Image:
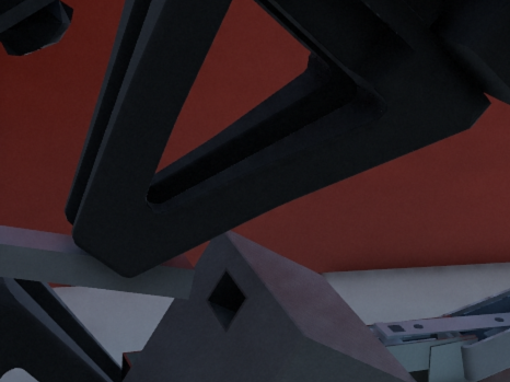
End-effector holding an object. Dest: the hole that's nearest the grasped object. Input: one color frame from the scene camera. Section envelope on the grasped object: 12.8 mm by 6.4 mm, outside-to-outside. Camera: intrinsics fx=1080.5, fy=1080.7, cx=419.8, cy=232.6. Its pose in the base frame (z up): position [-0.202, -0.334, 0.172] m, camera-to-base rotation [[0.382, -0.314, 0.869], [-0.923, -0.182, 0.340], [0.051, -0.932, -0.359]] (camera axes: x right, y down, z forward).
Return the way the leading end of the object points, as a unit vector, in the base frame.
[0.68, -0.68, -0.25]
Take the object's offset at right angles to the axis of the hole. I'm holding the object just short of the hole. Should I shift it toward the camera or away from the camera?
I should shift it away from the camera.
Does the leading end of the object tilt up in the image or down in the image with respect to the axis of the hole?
up
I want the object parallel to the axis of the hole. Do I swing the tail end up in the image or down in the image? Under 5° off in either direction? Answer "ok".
up
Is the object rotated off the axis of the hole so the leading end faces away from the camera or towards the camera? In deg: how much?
8.8° towards
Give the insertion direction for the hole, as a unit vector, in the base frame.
[0.64, -0.54, -0.54]
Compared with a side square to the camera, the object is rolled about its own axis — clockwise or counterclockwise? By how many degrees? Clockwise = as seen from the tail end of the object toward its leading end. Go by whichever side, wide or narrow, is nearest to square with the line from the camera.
16.7° clockwise
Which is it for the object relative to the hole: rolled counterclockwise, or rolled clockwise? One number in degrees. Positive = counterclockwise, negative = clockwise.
4.3
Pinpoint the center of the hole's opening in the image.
(226, 299)
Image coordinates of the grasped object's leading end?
(185, 274)
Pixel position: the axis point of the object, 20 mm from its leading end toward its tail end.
(87, 261)
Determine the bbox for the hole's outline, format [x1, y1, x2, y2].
[207, 270, 245, 329]
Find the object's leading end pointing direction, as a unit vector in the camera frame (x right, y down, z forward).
[0.88, 0.15, 0.45]
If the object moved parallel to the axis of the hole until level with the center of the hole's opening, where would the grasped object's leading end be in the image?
(232, 296)
